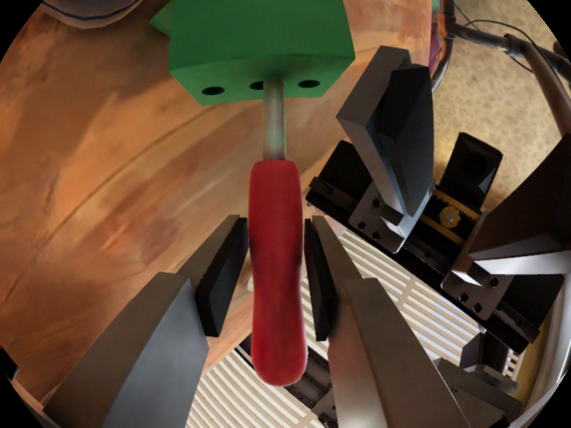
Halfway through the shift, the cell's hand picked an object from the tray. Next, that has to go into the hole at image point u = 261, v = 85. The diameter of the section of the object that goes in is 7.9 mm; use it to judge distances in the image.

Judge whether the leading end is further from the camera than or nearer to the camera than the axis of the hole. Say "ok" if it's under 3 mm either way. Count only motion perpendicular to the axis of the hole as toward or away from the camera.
nearer
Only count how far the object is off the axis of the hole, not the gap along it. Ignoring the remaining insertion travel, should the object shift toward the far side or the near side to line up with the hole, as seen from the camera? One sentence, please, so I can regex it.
It should shift toward the far side.
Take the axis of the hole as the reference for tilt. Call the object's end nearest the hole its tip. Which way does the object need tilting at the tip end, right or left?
Left
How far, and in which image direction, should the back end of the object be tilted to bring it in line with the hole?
4° to the right
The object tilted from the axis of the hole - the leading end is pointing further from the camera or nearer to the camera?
further
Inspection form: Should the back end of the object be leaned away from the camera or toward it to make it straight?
The back end should be leaned 10° away from the camera.
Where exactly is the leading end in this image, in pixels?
[274, 82]
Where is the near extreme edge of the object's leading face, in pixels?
[274, 76]
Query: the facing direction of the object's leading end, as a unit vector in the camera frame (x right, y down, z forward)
[-0.02, -1.00, -0.03]
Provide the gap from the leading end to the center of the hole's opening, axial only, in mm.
1.9 mm
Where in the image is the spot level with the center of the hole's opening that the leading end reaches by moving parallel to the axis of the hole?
[273, 77]
